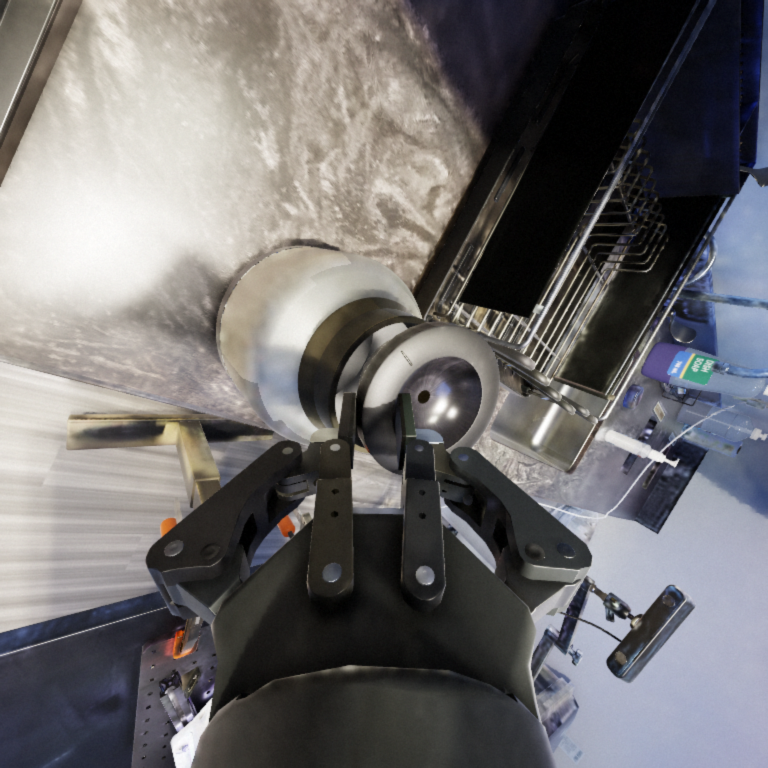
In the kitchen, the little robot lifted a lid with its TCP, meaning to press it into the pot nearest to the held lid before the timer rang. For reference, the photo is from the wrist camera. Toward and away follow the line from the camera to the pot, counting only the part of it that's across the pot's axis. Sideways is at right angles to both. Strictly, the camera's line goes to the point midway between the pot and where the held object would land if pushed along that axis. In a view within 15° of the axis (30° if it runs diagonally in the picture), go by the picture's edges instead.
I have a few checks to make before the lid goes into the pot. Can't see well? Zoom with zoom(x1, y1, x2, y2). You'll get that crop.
zoom(270, 240, 520, 490)
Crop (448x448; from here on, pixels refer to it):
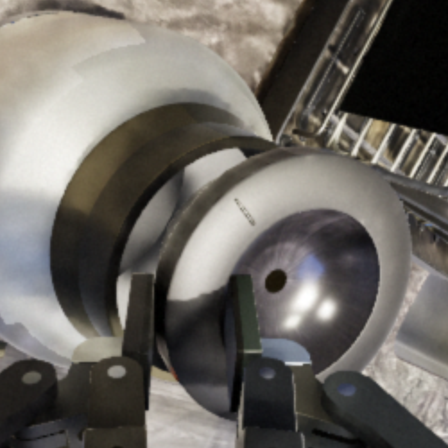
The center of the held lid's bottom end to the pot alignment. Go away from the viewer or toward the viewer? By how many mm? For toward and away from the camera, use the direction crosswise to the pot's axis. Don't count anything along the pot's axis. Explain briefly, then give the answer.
Leading end at (238, 255), pot at (225, 267)
Gap along the axis ≈ 7.7 mm
Pushed straight in, it lands at (226, 248)
Its miss has a component of 8.6 px toward the viewer
Scale that way ≈ 1.91 px/mm
Offset = 8.6 / 1.91 = 4.5 mm
Answer: 4.5 mm away
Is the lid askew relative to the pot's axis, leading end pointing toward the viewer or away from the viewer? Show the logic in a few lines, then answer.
If it were straight, the lid would be seen about 45° from end-on
It's seen about 36° from end-on
Its rear end leans 45 - 36 = 9° toward the viewer, so its leading end points away from the viewer
Answer: away
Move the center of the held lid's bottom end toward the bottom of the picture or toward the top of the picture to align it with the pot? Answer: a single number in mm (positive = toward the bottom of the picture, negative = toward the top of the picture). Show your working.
Leading end at (238, 255), pot at (225, 267)
Gap along the axis ≈ 7.7 mm
Pushed straight in, it lands at (226, 248)
Its miss has a component of 16.6 px toward the top of the picture
Scale that way ≈ 2.64 px/mm
Offset = 16.6 / 2.64 = 6.3 mm
Answer: 6.3
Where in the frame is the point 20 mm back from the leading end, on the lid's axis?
(267, 275)
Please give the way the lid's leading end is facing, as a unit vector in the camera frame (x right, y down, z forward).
[-0.44, -0.33, 0.84]
